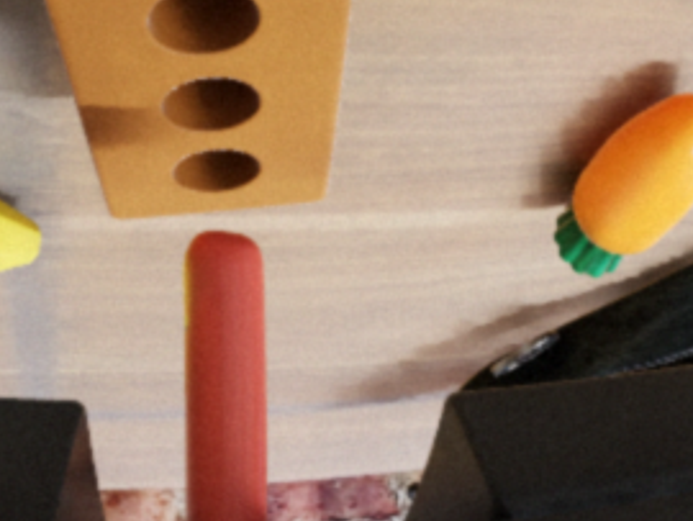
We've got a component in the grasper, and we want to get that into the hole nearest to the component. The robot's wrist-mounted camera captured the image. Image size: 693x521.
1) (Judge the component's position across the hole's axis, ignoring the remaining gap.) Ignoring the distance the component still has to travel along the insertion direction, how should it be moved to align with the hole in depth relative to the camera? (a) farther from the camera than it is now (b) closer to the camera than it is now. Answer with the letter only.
b
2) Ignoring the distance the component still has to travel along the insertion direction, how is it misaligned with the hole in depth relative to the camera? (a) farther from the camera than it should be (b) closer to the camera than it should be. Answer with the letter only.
a
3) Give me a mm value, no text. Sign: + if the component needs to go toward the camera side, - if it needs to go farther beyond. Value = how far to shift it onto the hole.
4
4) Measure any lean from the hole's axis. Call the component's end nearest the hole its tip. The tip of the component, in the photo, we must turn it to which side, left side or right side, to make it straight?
left
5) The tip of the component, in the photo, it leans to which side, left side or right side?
right
